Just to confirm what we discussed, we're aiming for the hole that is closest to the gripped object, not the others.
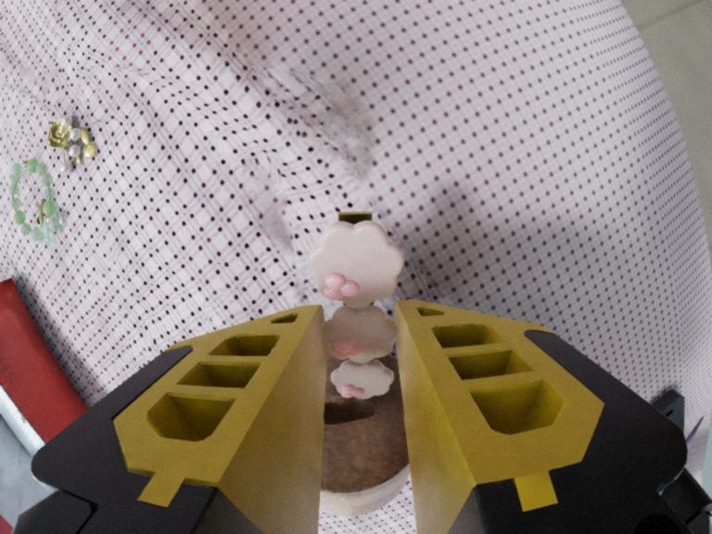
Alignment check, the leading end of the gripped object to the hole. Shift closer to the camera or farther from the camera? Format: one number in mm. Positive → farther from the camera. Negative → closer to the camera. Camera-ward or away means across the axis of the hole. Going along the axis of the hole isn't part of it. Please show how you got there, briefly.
Leading end at (363, 396), hole at (341, 410)
Gap along the axis ≈ 2.7 mm
Pushed straight in, it lands at (363, 400)
Its miss has a component of 7.6 px farther from the camera
Scale that way ≈ 2.64 px/mm
Offset = 7.6 / 2.64 = 2.9 mm
Answer: -2.9
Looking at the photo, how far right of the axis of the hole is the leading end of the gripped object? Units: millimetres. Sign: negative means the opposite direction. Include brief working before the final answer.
Leading end at (363, 396), hole at (341, 410)
Gap along the axis ≈ 2.7 mm
Pushed straight in, it lands at (363, 400)
Its miss has a component of 23.0 px right
Scale that way ≈ 3.01 px/mm
Offset = 23.0 / 3.01 = 7.6 mm
Answer: 7.6
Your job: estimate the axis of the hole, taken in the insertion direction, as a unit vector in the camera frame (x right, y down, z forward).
[0.04, 0.74, 0.67]
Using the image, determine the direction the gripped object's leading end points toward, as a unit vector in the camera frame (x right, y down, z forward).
[0.04, 0.74, 0.67]
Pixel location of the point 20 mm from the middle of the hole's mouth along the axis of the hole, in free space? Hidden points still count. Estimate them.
(336, 380)
